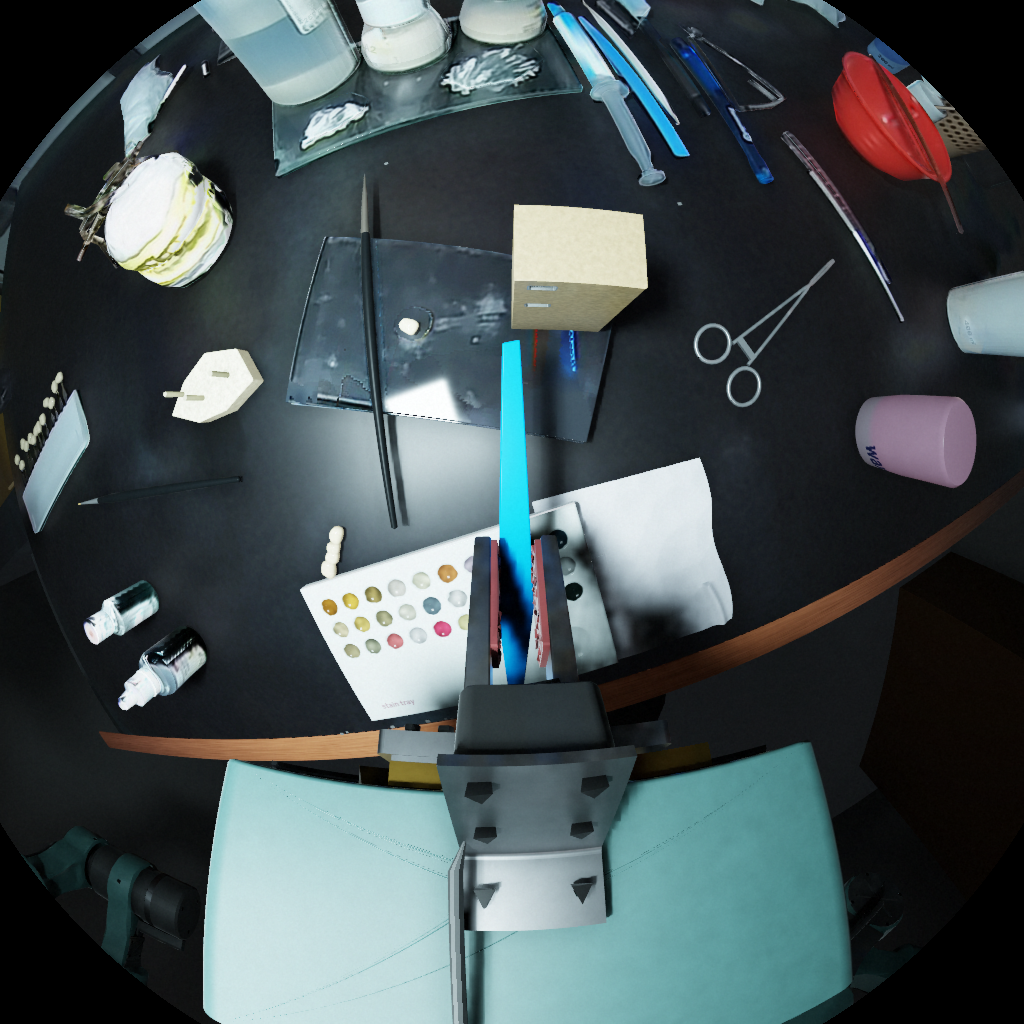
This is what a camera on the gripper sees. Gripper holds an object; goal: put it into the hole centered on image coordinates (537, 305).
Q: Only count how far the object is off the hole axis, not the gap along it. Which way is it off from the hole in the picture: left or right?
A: Left

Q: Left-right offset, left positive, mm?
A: 9.0 mm

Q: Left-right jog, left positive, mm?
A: -9.0 mm

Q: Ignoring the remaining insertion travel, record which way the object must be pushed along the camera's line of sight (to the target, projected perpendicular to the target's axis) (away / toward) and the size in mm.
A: Away, 2.0 mm
